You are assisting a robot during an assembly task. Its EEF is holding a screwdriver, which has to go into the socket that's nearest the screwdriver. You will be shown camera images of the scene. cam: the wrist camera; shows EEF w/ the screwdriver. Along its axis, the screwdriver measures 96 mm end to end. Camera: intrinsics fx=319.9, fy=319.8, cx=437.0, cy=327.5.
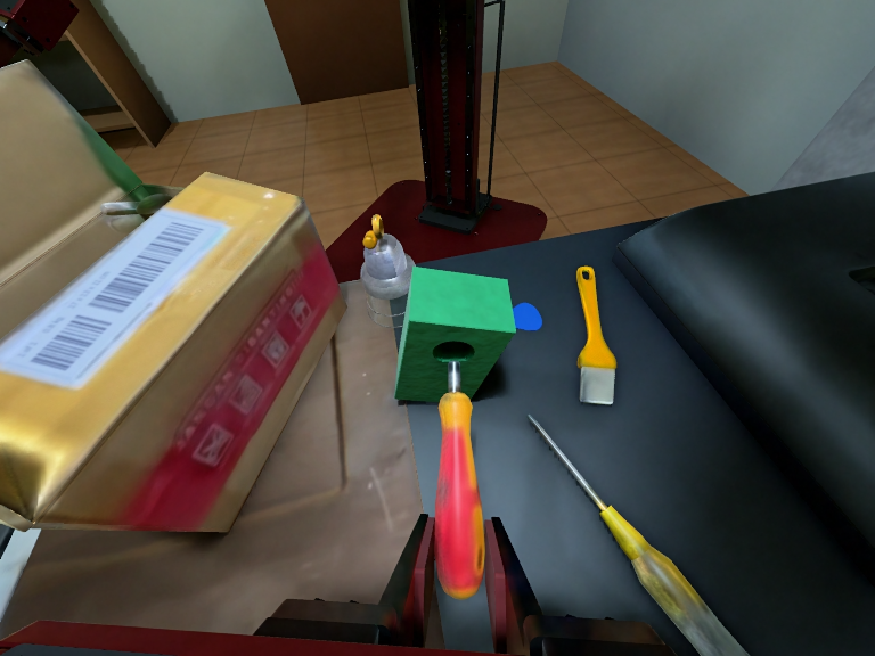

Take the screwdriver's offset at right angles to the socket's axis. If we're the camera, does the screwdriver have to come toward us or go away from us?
away from us
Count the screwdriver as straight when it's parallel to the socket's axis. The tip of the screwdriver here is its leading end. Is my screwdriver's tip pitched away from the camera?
No.
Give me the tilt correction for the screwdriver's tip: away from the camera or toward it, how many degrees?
Away from the camera, 13°
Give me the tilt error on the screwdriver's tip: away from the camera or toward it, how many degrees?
Toward the camera, 13°
